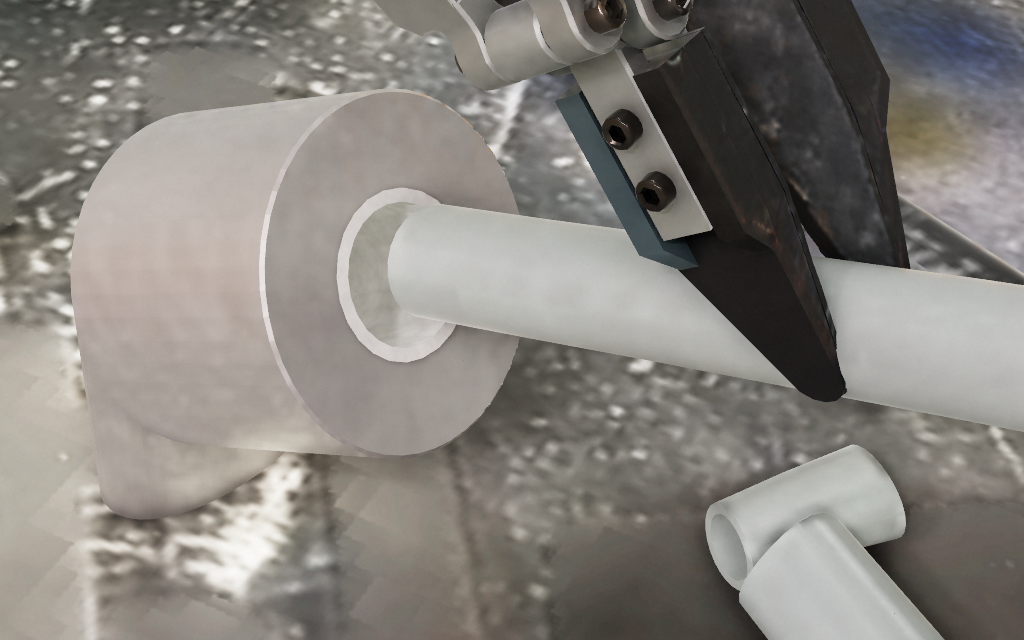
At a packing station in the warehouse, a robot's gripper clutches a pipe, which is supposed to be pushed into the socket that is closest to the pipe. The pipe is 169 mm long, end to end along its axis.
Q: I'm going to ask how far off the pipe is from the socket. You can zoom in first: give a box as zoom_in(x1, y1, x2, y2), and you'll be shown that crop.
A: zoom_in(200, 20, 810, 630)
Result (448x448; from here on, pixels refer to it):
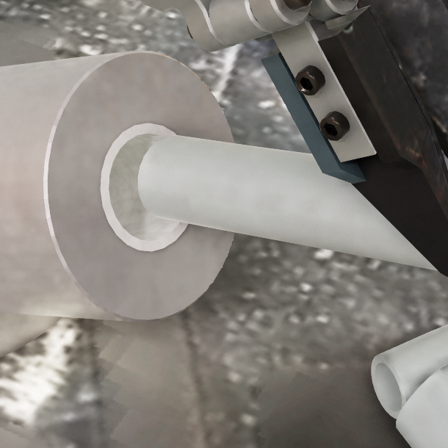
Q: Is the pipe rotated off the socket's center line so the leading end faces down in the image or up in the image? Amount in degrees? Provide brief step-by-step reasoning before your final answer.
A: Leading end at (167, 175)
50 mm back along its center line: (340, 203)
If it were straight, that would be at (329, 170)
The difference has a component of 33.7 px down in the image
At about 4.59 px/mm, that's 33.7 / 4.59 = 7.3 mm
Its back end leans asin(7.3 / 50) = 8° that way, so its leading end points up in the image
Final answer: 8 degrees up
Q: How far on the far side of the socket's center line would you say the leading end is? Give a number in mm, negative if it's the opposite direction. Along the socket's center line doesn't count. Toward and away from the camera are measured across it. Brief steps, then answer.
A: Leading end at (167, 175), socket at (150, 186)
Gap along the axis ≈ 3.9 mm
Pushed straight in, it lands at (155, 176)
Its miss has a component of 5.6 px away from the camera
Scale that way ≈ 2.97 px/mm
Offset = 5.6 / 2.97 = 1.9 mm
Final answer: 1.9
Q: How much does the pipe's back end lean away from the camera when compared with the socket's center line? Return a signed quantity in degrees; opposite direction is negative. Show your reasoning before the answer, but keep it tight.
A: If it were straight, the pipe would be seen about 45° from end-on
It's seen about 50° from end-on
Its back end leans 50 - 45 = 5° away from the camera, so its leading end points toward the camera
Final answer: 5
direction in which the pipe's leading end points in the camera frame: [-0.79, -0.14, 0.60]
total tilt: 10 degrees
